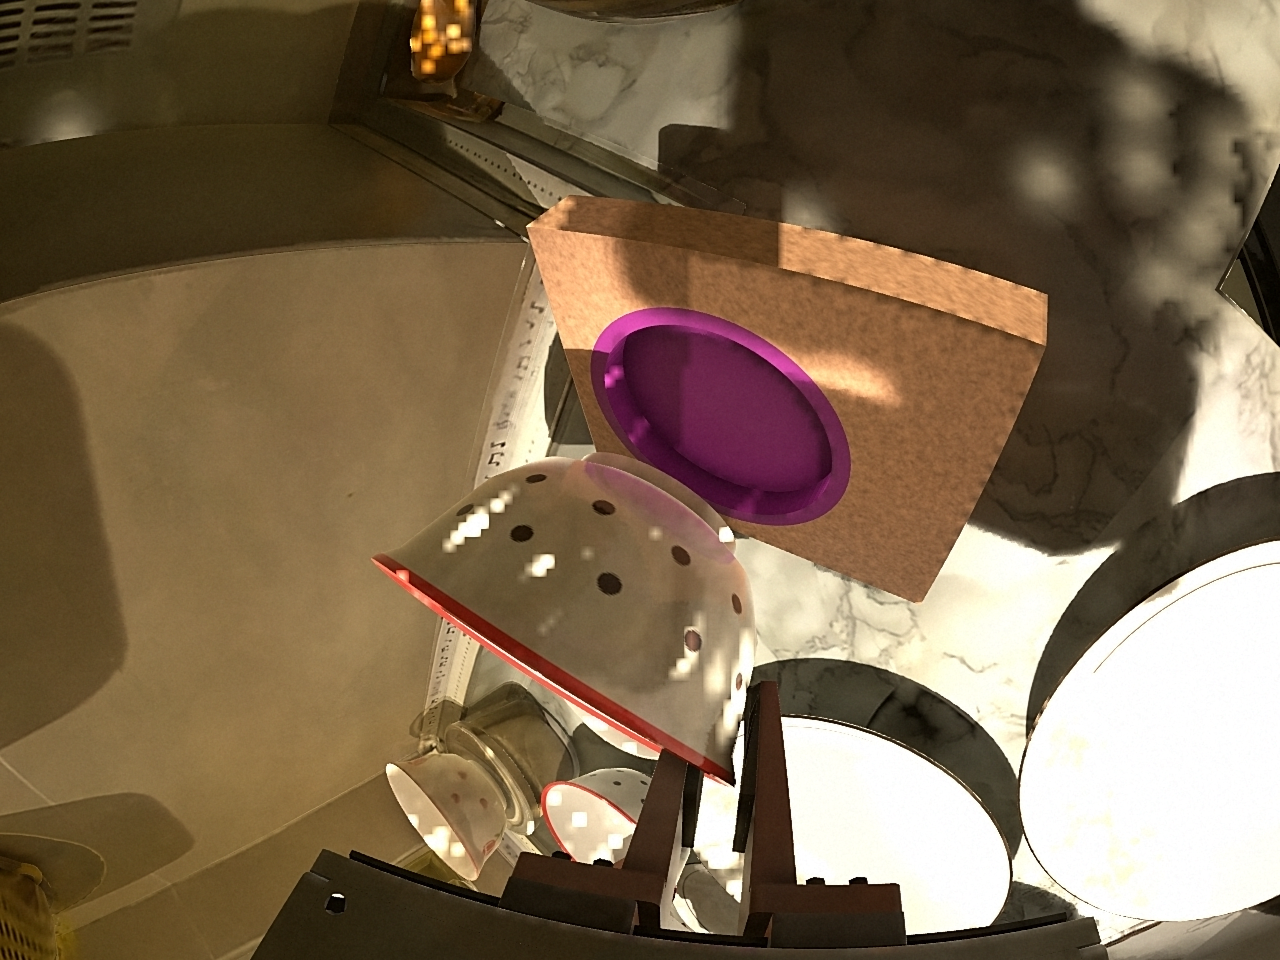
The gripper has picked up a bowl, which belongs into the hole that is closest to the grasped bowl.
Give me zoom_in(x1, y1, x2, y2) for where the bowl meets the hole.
zoom_in(460, 150, 1070, 760)
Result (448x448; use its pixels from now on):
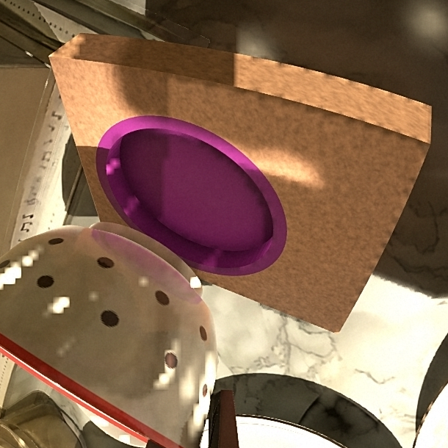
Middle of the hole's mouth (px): (184, 205)
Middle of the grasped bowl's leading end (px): (143, 265)
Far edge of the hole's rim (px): (158, 243)
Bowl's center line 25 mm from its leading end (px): (111, 316)
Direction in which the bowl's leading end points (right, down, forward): [0.50, -0.77, 0.39]
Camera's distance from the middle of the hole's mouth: 17.3 cm
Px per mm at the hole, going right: 2.5
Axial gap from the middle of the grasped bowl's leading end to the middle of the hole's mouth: 25.0 mm
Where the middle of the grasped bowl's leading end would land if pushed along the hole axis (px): (172, 222)
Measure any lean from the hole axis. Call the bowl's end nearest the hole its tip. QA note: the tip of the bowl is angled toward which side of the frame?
Left
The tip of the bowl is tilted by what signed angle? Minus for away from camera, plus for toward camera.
+5°
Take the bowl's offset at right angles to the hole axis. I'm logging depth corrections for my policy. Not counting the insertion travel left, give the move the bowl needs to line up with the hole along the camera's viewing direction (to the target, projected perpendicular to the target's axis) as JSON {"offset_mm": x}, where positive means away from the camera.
{"offset_mm": -15.6}
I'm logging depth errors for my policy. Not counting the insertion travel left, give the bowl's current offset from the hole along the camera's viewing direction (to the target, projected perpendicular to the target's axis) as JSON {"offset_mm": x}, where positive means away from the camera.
{"offset_mm": 15.6}
